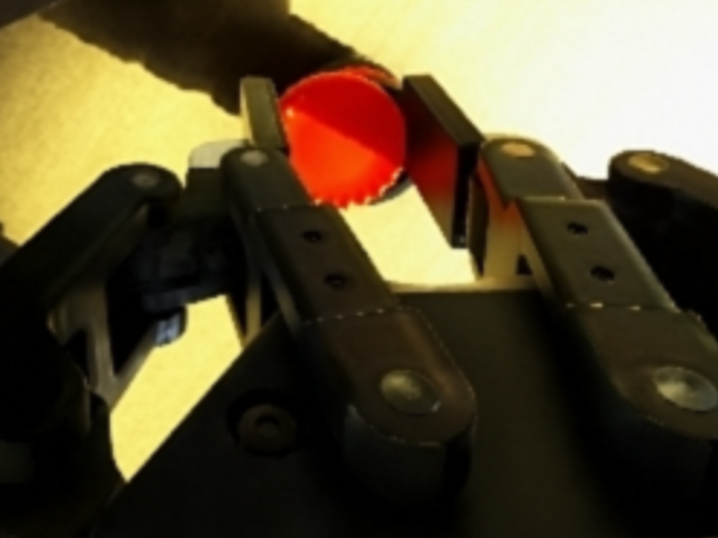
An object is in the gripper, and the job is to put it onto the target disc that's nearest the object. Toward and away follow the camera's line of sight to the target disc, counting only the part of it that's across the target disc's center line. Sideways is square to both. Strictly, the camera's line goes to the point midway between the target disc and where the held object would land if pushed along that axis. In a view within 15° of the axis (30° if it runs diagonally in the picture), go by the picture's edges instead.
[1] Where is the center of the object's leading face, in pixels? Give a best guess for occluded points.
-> [332, 136]
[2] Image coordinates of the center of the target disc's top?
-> [366, 147]
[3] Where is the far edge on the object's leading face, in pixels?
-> [362, 192]
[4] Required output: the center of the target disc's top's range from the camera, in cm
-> 18.3 cm
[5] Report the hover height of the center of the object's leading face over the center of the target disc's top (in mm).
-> 2.6 mm
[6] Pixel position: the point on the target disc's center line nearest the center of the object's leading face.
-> [369, 152]
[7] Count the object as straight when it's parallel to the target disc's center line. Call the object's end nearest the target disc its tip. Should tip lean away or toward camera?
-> toward
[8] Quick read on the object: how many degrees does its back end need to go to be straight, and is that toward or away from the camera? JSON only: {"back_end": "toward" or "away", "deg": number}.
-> {"back_end": "away", "deg": 4}
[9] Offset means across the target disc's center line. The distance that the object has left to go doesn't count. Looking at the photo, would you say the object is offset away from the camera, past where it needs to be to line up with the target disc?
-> No
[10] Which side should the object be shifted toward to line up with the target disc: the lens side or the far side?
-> the far side
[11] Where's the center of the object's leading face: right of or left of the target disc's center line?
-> Left
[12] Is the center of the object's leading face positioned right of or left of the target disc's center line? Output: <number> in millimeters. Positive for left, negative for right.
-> 5.7
